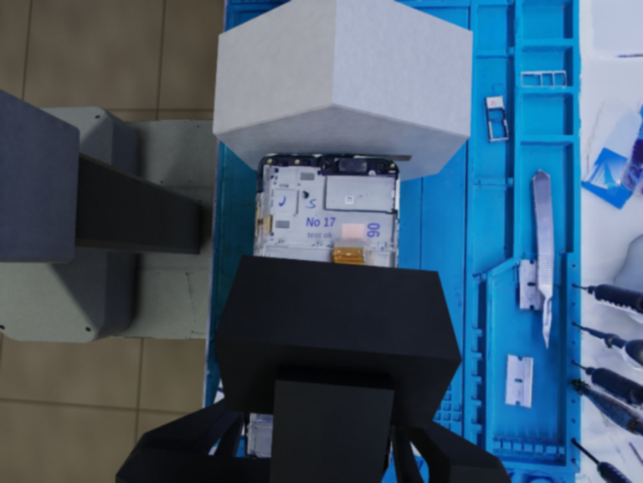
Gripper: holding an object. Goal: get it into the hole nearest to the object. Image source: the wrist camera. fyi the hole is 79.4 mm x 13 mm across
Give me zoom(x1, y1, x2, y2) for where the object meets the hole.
zoom(200, 20, 490, 310)
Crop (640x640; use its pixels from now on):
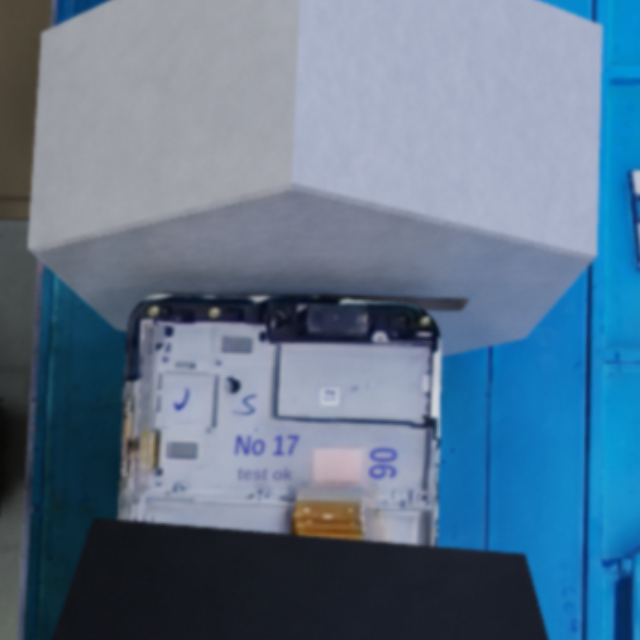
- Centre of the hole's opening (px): (310, 301)
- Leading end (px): (285, 298)
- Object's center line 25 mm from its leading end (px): (280, 401)
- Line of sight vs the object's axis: 74.1 degrees
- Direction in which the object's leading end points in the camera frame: [0.04, -1.00, 0.05]
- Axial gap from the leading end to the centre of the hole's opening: 3.9 mm
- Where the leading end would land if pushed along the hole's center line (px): (285, 282)
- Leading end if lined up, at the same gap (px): (309, 316)
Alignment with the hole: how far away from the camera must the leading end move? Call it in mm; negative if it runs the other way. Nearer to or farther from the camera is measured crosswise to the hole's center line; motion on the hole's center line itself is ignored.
15.3
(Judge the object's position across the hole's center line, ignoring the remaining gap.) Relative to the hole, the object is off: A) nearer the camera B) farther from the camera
A
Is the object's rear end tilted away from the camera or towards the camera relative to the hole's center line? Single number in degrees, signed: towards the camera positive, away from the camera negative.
-0.2
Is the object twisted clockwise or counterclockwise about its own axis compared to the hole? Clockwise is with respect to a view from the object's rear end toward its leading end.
Clockwise
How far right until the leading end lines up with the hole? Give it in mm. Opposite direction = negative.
6.3
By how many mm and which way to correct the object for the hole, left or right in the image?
6.3 mm right
